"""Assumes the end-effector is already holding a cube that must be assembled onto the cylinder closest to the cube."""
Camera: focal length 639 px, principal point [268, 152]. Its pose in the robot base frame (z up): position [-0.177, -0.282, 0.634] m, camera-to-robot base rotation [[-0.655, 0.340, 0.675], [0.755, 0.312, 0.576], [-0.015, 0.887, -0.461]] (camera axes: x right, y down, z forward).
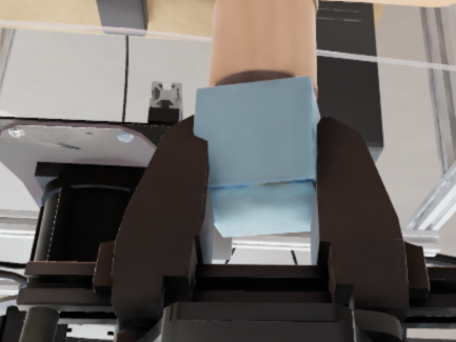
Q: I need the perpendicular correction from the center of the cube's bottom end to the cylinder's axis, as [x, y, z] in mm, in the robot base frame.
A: [-0.3, -1.0, 0.0]

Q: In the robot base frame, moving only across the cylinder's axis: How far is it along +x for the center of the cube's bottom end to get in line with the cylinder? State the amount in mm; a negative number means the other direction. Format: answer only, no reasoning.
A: 0

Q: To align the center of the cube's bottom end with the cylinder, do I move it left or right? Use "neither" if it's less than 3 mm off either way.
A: neither

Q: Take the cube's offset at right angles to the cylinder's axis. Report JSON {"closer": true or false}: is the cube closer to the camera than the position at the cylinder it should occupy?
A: {"closer": false}

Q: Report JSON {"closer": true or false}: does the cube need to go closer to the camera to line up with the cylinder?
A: {"closer": true}

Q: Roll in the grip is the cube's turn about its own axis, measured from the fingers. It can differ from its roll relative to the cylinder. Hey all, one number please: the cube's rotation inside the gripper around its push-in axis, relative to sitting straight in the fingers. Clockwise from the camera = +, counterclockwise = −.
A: -12°

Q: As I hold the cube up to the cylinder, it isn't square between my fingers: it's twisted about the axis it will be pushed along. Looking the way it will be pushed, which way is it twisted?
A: Counterclockwise

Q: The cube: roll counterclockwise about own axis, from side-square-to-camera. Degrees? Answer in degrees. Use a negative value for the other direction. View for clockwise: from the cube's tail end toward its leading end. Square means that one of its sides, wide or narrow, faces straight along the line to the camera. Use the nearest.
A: 12

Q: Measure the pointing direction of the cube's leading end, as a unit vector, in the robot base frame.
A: [0.02, 0.01, -1.00]

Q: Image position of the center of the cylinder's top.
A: [262, 100]

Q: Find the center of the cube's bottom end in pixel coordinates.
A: [264, 113]

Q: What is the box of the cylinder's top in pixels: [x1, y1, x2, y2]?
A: [207, 68, 317, 127]

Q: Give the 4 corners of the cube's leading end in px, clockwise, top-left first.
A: [195, 86], [310, 73], [325, 136], [225, 145]

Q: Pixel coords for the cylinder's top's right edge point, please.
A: [317, 101]

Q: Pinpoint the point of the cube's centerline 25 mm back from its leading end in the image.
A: [263, 198]

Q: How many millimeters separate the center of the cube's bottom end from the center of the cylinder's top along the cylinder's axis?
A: 3 mm

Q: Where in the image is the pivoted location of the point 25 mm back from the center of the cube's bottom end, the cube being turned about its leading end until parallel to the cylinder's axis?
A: [262, 200]

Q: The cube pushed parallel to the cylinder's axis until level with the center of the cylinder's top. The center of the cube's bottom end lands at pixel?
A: [264, 102]

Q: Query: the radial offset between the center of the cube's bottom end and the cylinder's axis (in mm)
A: 1 mm
